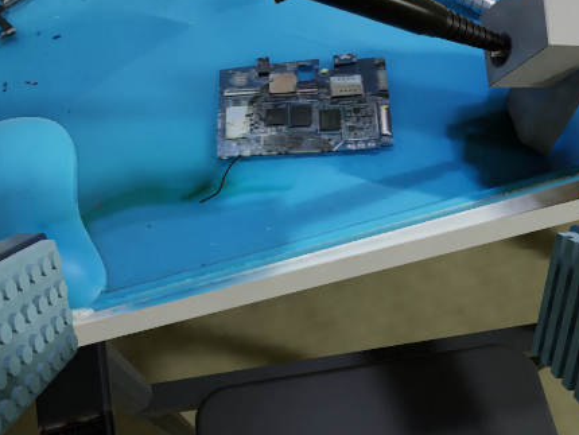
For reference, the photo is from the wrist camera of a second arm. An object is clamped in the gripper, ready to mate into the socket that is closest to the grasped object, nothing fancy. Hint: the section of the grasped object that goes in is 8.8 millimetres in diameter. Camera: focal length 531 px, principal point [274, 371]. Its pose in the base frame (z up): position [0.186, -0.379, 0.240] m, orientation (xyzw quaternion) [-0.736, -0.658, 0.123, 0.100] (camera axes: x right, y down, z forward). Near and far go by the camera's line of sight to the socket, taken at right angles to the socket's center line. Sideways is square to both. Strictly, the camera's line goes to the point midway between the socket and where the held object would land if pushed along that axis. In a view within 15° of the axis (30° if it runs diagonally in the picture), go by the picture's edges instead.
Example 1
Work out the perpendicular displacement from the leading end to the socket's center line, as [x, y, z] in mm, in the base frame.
[0.4, -0.7, -2.5]
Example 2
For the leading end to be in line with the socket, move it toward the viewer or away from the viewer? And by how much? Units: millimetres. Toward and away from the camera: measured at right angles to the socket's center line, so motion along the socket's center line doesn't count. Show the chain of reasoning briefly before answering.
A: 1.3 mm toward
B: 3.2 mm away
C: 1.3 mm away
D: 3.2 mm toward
Leading end at [498, 44], socket at [500, 50]
Gap along the axis ≈ 3.1 mm
Pushed straight in, it lands at [504, 44]
Its miss has a component of 2.2 px toward the viewer
Scale that way ≈ 1.65 px/mm
Offset = 2.2 / 1.65 = 1.3 mm
Answer: C
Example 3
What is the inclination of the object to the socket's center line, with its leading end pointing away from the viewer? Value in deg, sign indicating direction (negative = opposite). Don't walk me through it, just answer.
+7
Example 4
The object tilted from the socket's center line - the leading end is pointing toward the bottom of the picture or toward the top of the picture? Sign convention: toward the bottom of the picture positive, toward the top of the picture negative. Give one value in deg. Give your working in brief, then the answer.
Leading end at [498, 44]
50 mm back along its center line: [410, 11]
If it were straight, that would be at [395, 41]
The difference has a component of 29.7 px toward the top of the picture
At about 3.16 px/mm, that's 29.7 / 3.16 = 9.4 mm
Its tail end leans asin(9.4 / 50) = 11° that way, so its leading end points toward the bottom of the picture
Answer: +11
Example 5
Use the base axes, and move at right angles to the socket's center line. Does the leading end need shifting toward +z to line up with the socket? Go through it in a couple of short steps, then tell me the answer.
Move toward the bottom of the picture ≈ 2.3 mm, along [0.63, -0.13, -0.76]
Move away from the viewer ≈ 1.3 mm, along [-0.76, -0.31, -0.58]
z: 2.3 × -0.76 + 1.3 × -0.58 = -2.5 mm
Answer: No
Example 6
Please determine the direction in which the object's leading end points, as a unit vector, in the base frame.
[-0.13, 0.86, -0.49]
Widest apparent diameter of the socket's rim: 32 px
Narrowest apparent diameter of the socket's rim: 18 px
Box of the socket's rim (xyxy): [491, 35, 511, 66]
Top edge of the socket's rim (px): [504, 34]
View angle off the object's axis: 44°
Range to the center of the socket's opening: 28.0 cm
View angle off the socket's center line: 49°
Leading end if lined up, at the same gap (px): [495, 50]
